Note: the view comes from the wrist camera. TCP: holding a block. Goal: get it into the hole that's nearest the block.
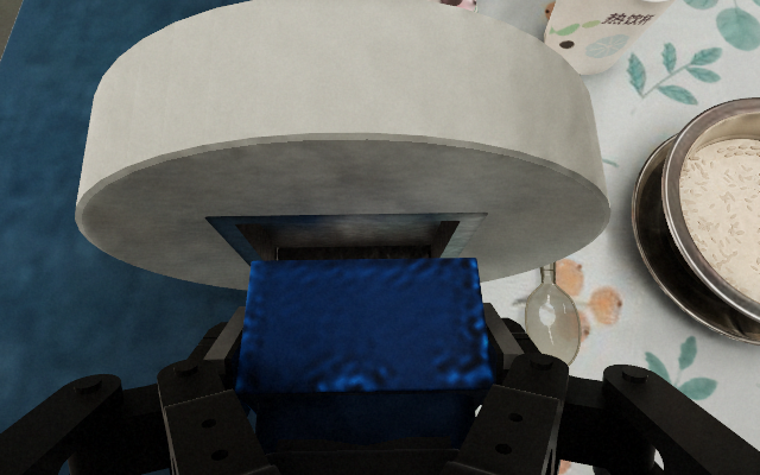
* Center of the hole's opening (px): (351, 252)
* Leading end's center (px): (365, 304)
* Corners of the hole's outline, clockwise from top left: (234, 224), (460, 220), (432, 271), (274, 274)
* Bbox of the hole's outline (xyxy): [234, 220, 460, 274]
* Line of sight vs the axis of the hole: 75°
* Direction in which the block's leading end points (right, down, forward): [-0.02, -0.86, 0.51]
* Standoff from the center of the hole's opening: 19 mm
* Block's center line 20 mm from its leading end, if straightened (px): (367, 366)
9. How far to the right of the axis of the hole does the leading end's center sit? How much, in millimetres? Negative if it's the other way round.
5
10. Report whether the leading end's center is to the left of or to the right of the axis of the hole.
Right
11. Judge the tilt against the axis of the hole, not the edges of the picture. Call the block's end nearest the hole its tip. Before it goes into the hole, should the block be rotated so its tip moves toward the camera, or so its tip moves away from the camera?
It should be rotated so its tip moves toward the camera.
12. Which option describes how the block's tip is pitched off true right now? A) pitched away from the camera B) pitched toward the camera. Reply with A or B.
A
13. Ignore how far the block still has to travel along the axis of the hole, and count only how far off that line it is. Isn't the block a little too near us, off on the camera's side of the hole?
Yes
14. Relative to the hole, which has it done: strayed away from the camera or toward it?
toward
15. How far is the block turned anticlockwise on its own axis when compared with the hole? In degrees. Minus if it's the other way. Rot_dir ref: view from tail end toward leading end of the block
1
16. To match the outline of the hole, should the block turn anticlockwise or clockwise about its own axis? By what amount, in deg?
Clockwise, 1°
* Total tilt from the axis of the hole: 14°
